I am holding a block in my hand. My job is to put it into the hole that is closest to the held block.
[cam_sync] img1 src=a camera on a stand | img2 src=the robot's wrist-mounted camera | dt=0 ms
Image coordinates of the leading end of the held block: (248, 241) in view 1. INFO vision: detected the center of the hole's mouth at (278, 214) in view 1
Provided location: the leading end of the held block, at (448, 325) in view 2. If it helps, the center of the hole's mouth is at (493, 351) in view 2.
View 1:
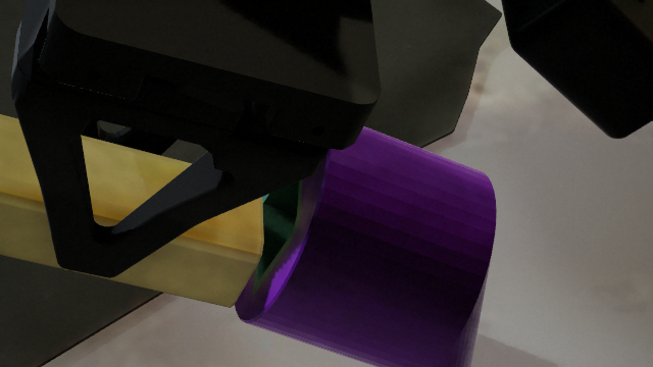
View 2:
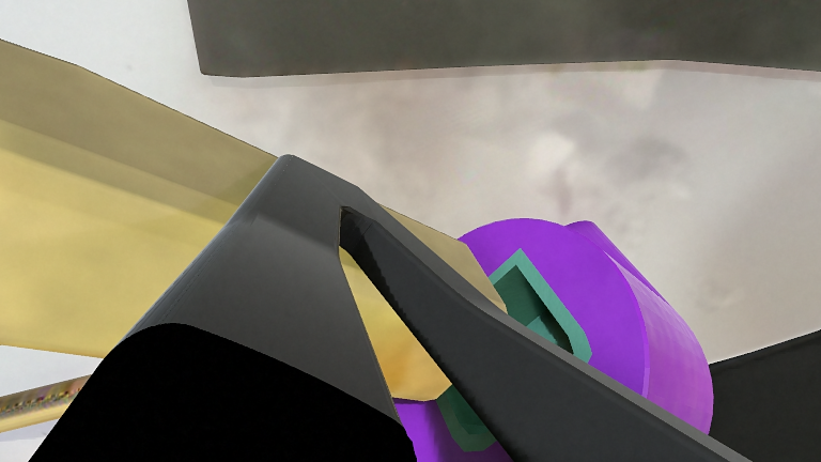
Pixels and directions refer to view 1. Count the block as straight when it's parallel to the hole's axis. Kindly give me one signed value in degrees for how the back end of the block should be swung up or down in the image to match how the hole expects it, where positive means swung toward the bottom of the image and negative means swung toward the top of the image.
-5°
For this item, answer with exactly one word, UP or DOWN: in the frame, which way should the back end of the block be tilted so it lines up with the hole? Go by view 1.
UP
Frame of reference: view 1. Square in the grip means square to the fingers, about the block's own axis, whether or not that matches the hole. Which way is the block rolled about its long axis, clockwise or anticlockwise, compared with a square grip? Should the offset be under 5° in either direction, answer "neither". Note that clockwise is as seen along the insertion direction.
neither
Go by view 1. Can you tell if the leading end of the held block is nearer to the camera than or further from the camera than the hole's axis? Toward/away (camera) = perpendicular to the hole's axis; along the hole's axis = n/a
further
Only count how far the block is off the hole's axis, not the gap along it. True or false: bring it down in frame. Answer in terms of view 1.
False
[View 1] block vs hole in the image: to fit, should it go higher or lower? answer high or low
high
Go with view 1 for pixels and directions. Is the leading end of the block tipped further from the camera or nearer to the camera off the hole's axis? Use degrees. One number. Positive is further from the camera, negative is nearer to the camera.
1
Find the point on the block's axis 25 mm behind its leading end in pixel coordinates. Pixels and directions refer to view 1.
(154, 218)
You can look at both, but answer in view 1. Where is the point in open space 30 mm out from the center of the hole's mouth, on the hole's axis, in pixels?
(169, 175)
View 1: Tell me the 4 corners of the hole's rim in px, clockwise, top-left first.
(300, 147), (296, 226), (257, 282), (263, 203)
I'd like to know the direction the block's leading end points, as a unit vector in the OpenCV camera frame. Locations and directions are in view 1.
[0.92, 0.24, 0.32]
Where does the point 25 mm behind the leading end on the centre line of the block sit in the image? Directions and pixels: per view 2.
(352, 297)
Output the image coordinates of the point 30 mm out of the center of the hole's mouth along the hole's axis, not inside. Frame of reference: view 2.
(390, 319)
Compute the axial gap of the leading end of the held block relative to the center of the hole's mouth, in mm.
4
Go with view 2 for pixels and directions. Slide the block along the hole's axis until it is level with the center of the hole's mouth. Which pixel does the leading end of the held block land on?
(460, 329)
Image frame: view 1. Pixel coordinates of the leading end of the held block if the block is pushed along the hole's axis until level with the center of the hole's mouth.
(263, 246)
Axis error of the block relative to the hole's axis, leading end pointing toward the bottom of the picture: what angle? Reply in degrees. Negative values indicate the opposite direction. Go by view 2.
-2
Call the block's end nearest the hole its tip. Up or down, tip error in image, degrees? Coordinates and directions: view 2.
Up 2°
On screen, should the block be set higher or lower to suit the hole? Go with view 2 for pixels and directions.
lower
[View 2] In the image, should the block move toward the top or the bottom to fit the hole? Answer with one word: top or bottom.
bottom
